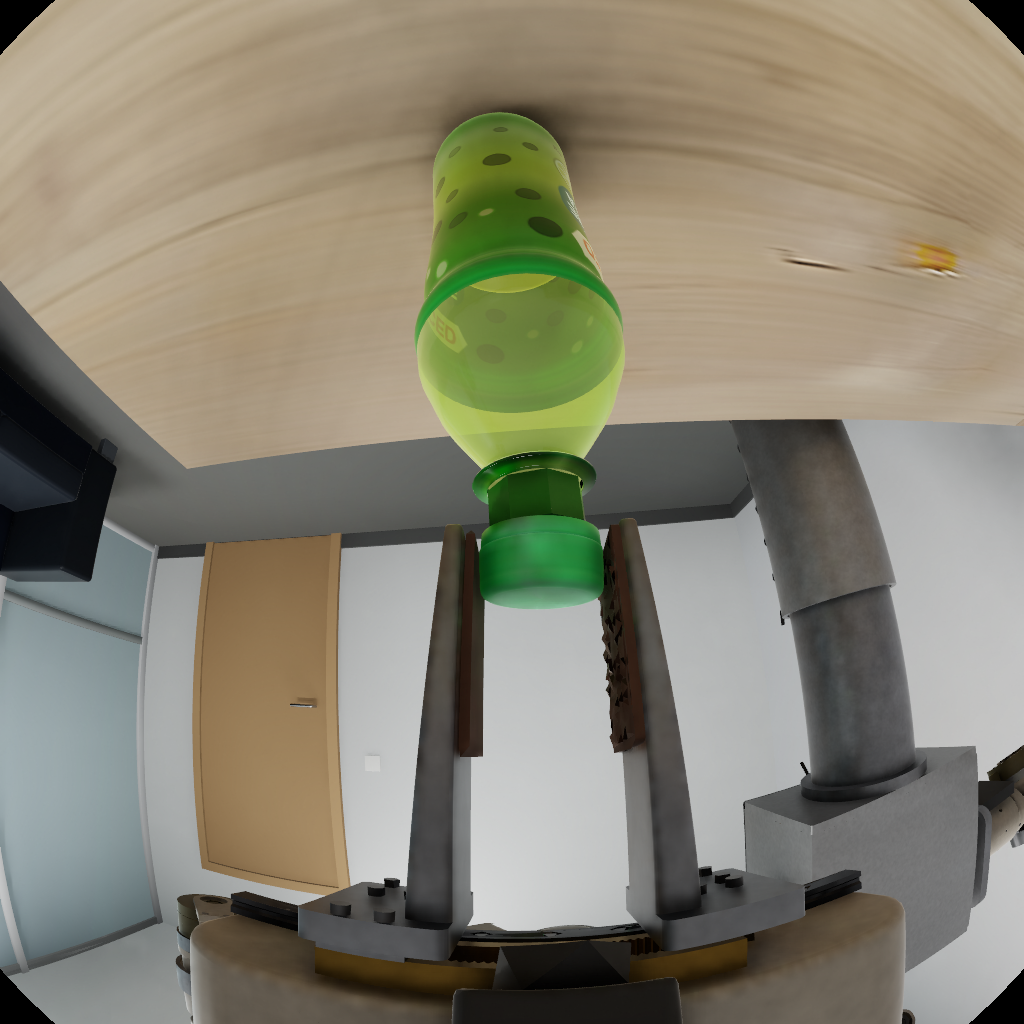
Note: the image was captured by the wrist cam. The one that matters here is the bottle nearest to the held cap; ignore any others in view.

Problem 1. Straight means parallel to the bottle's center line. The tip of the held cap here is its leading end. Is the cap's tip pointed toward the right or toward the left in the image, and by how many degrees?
Toward the right, 4°
